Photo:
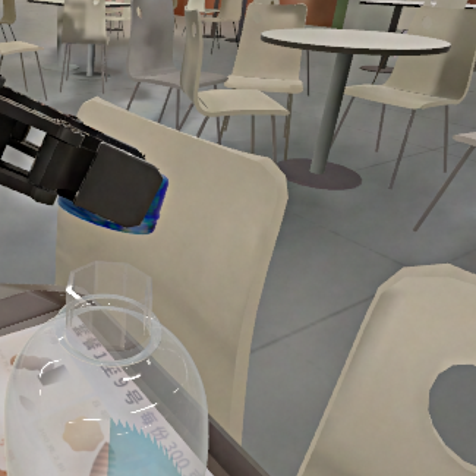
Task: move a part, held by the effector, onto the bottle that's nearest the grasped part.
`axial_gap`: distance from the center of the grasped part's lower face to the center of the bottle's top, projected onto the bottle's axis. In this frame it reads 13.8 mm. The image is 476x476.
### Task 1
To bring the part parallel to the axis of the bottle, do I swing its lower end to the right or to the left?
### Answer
right

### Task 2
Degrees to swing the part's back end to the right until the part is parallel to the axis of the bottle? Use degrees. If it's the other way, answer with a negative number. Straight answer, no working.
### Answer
-14.5

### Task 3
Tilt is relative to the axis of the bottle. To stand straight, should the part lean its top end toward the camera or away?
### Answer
toward

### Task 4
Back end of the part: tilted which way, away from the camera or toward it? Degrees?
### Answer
Away from the camera, 14.1°

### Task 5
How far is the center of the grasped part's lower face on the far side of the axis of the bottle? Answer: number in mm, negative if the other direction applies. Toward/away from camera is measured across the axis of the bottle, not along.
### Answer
16.7

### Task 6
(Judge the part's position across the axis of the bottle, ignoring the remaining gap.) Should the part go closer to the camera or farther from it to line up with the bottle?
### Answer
Closer

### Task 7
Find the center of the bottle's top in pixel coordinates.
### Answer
(109, 284)

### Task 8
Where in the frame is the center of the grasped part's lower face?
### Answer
(105, 215)

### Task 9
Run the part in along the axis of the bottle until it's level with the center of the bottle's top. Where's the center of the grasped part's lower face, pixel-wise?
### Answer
(103, 253)

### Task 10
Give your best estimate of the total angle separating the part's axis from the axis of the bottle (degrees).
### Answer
20.1

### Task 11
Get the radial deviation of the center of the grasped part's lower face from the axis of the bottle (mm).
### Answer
16.9
